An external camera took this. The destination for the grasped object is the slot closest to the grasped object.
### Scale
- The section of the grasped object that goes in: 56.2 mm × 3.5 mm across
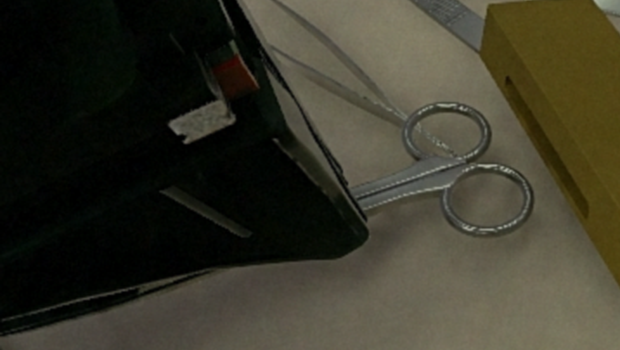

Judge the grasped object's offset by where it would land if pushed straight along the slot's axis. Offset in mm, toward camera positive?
-14.9 mm
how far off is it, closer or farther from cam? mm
farther, 14.9 mm
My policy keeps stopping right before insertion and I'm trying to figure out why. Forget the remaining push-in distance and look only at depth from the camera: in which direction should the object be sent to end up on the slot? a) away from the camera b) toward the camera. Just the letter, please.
b
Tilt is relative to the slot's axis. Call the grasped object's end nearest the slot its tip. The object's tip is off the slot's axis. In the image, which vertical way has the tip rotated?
Up
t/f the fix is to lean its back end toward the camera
true
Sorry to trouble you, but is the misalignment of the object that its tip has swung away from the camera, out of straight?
No
